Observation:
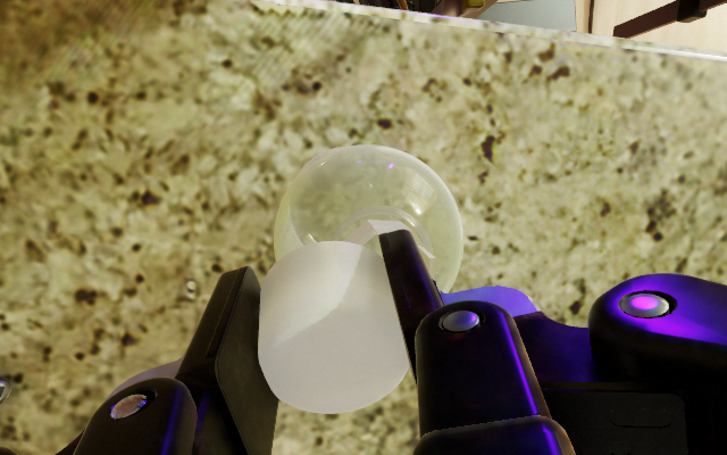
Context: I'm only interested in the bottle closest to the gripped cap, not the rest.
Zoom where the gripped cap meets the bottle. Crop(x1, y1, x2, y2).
crop(90, 95, 450, 455)
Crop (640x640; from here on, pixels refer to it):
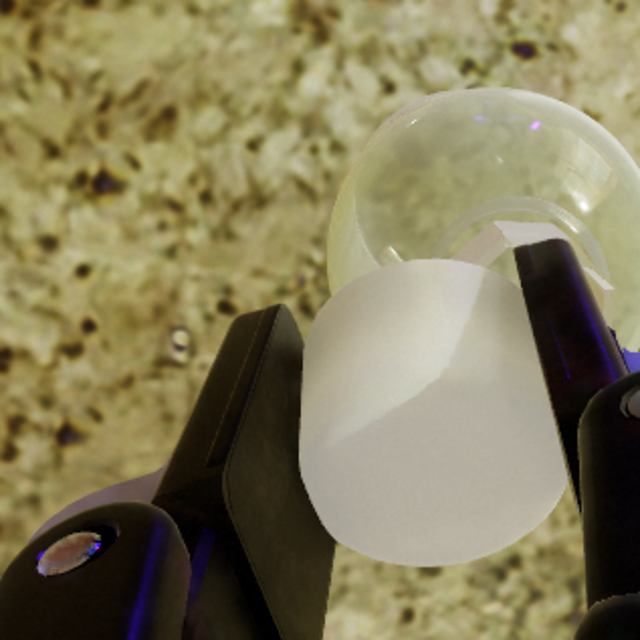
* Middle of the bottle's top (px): (533, 318)
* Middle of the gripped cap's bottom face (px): (427, 356)
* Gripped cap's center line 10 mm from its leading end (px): (432, 420)
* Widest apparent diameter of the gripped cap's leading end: 245 px
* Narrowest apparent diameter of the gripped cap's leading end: 184 px
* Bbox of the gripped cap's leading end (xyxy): [303, 257, 547, 443]
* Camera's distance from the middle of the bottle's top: 12.6 cm
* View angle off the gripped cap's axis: 42°
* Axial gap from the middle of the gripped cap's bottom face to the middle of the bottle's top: 14.1 mm
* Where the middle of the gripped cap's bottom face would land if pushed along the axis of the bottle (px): (423, 327)
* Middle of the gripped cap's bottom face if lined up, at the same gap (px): (550, 346)
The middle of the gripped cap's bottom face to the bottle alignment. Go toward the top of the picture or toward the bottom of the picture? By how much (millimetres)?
0.9 mm up
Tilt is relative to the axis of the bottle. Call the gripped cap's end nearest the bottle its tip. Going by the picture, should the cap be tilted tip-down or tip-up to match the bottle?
tip-down
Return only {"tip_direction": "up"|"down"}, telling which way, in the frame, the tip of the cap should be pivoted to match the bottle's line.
{"tip_direction": "down"}
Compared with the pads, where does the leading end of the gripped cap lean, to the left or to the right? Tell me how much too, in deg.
1° right
